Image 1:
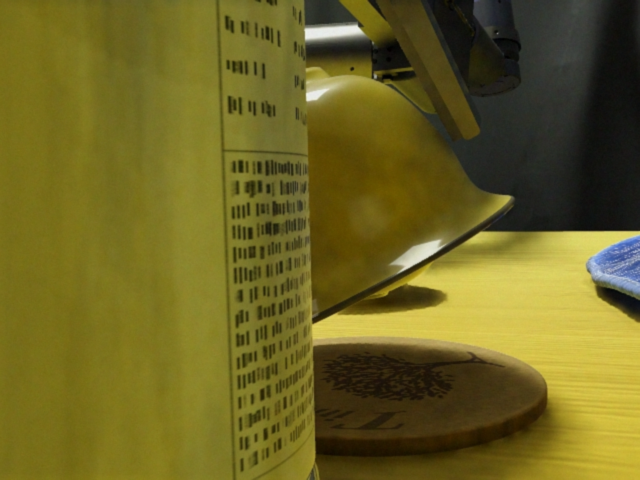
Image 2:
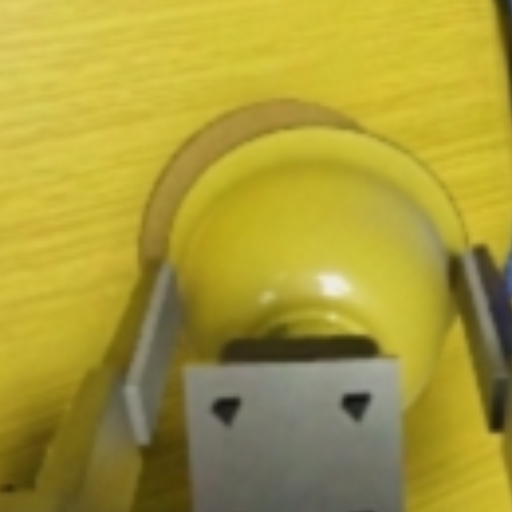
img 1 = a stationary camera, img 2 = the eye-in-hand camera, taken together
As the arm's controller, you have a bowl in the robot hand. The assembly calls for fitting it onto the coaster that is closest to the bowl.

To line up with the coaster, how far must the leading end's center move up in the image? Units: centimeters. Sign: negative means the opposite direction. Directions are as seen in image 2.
0.04

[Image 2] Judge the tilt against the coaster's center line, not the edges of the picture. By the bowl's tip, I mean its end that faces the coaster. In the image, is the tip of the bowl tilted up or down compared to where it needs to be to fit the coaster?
up

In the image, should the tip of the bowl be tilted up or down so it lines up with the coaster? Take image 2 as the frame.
down

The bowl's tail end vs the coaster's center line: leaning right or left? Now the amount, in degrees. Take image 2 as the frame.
25 degrees left

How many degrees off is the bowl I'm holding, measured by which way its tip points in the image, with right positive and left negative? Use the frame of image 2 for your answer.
25°

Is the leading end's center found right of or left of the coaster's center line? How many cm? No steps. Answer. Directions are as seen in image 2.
0.08 cm left

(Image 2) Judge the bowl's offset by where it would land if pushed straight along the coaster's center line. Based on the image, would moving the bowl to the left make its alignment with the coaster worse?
Yes
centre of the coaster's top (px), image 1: (368, 373)
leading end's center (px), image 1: (363, 277)
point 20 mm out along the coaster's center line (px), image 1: (367, 303)
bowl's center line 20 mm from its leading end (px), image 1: (330, 213)
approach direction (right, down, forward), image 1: [0.02, 1.00, 0.08]
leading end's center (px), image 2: (317, 270)
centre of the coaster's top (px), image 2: (284, 245)
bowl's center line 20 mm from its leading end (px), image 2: (316, 302)
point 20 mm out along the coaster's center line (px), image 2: (309, 262)
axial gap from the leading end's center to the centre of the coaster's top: 2.72 cm
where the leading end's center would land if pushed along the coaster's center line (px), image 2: (282, 247)
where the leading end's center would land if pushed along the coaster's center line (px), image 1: (365, 373)

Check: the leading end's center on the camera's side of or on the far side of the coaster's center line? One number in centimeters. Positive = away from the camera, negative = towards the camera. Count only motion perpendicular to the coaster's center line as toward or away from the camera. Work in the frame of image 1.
-0.01
